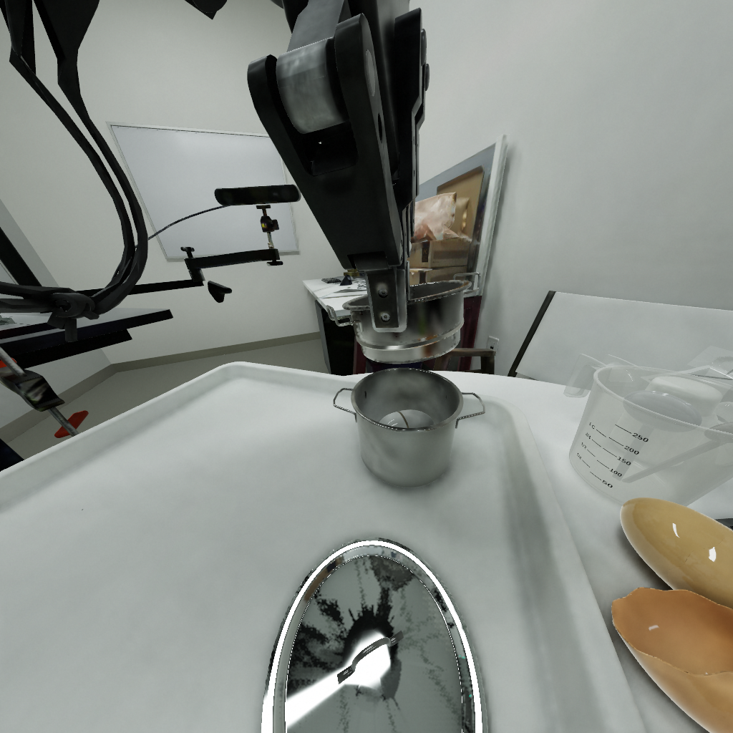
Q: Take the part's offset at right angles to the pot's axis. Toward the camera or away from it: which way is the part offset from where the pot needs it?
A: Away
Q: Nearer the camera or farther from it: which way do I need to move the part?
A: Nearer the camera.
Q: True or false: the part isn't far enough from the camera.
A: False
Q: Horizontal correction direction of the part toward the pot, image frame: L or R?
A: L
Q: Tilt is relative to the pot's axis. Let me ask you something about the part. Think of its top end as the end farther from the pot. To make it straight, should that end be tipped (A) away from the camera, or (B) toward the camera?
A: B
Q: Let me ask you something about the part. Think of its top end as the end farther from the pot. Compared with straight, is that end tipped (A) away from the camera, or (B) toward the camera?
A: A
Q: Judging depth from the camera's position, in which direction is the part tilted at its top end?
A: Away from the camera's position
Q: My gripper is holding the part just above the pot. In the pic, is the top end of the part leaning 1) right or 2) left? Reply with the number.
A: 2
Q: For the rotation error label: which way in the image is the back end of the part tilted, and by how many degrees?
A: Left, 7°
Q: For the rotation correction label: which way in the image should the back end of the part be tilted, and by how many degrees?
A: Right, 7°
